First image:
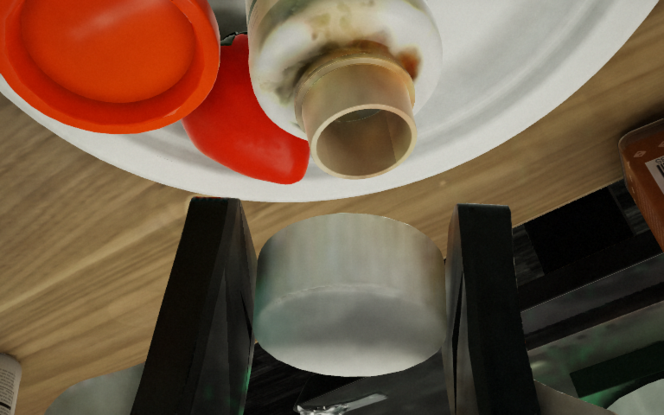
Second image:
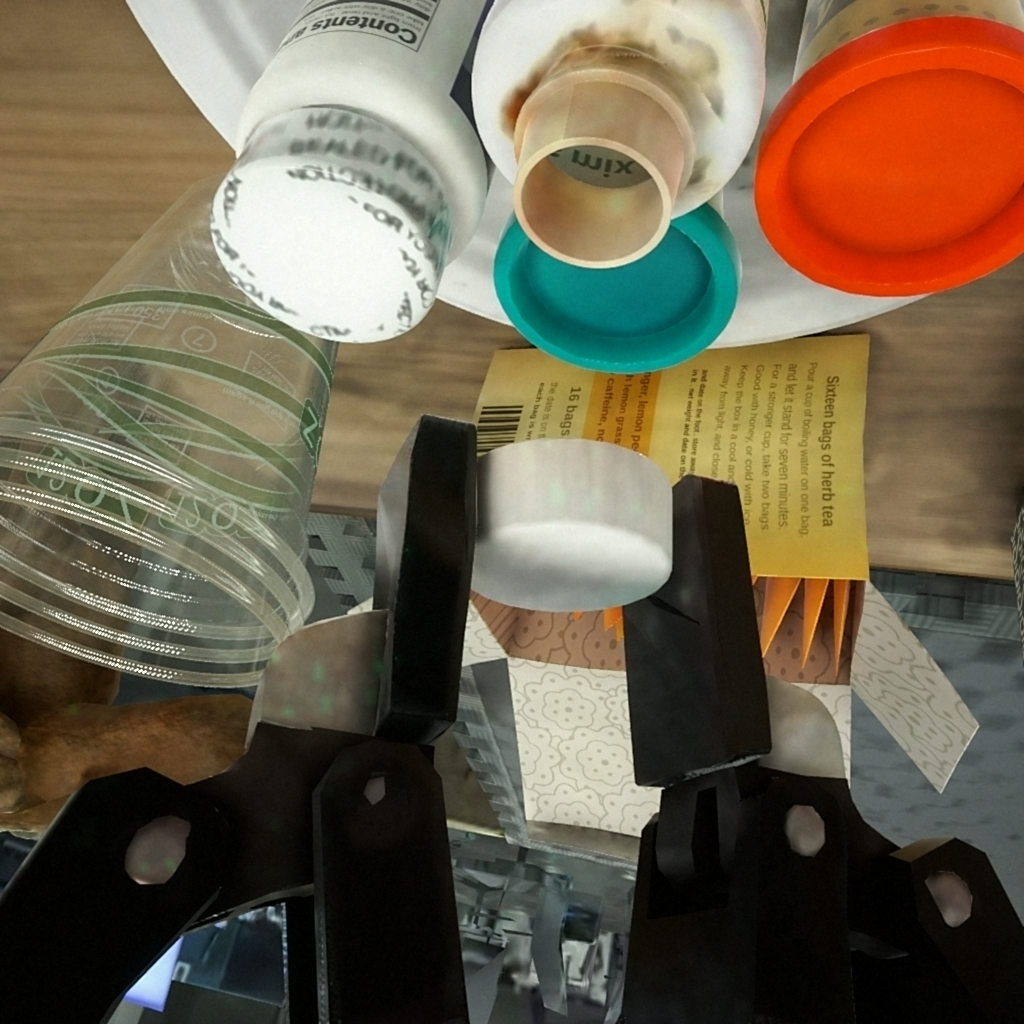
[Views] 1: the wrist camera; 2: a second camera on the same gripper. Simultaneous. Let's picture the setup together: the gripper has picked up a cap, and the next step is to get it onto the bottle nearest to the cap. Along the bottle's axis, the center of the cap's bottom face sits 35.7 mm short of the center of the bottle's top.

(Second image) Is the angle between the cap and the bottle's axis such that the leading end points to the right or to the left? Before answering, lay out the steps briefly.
Leading end at (562, 492)
10 mm back along its center line: (561, 564)
If it were straight, that would be at (548, 560)
The difference has a component of 13.8 px to the right
At about 8.24 px/mm, that's 13.8 / 8.24 = 1.7 mm
Its back end leans asin(1.7 / 10) = 10° that way, so its leading end points to the left
=> Left
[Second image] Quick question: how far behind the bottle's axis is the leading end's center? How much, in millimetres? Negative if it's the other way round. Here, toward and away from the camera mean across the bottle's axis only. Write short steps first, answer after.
The second image: leading end at (562, 492), bottle at (590, 208)
The first image: leading end at (350, 267), bottle at (364, 145)
Let g be the gap along the axis, d the offset away from the second image's camera, and s the offset to the right in the second image
s ≈ 4.4 mm
In the second image it looks 33.9 mm out along the axis: 0.64 g + 0.77 d - 0.02 s = 33.9
In the first image it looks 16.9 mm out along the axis: 0.74 g - 0.67 d + 0.09 s = 16.9
Solving: g = 35.5 mm, d = 14.6 mm
=> 14.6
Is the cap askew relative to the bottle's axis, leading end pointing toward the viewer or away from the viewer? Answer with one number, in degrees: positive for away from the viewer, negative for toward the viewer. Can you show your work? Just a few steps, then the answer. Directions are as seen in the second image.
Leading end at (562, 492)
10 mm back along its center line: (561, 564)
If it were straight, that would be at (548, 560)
The difference has a component of 2.4 px away from the viewer
At about 3.92 px/mm, that's 2.4 / 3.92 = 0.6 mm
Its back end leans asin(0.6 / 10) = 3° that way, so its leading end points toward the viewer
=> -3
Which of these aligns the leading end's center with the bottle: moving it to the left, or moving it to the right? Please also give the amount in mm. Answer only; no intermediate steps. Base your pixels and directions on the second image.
Left, 4.4 mm
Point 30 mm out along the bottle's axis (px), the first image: (395, 272)
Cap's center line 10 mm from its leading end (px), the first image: (349, 329)
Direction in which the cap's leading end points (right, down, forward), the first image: [0.04, -0.78, 0.62]
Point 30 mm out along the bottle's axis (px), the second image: (551, 378)
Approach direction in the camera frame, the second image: [0.20, -0.83, 0.51]
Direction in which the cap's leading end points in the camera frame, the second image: [0.04, -0.89, 0.46]
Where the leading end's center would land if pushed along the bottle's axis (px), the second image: (604, 292)
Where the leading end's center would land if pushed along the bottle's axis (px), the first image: (318, 103)
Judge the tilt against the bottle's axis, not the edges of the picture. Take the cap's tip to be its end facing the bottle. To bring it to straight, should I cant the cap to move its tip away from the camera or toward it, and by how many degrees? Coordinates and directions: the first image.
Tip toward the camera, 2°
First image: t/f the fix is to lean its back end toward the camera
false
